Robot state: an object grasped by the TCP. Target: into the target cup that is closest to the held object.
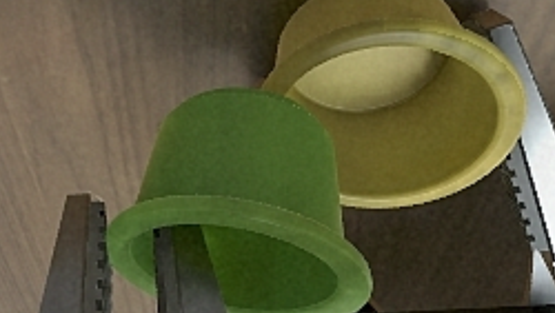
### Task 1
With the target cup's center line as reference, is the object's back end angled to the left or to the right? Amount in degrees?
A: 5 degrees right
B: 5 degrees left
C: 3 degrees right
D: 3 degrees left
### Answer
D

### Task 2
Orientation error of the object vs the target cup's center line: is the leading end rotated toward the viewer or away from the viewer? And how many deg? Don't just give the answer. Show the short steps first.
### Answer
Leading end at [243, 139]
30 mm back along its center line: [229, 257]
If it were straight, that would be at [233, 245]
The difference has a component of 14.7 px away from the viewer
At about 3.12 px/mm, that's 14.7 / 3.12 = 4.7 mm
Its back end leans asin(4.7 / 30) = 9° that way, so its leading end points toward the viewer
Answer: 9 degrees toward
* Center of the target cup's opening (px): [378, 132]
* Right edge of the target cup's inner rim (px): [500, 128]
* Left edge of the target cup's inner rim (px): [272, 135]
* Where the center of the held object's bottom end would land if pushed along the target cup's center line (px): [244, 126]
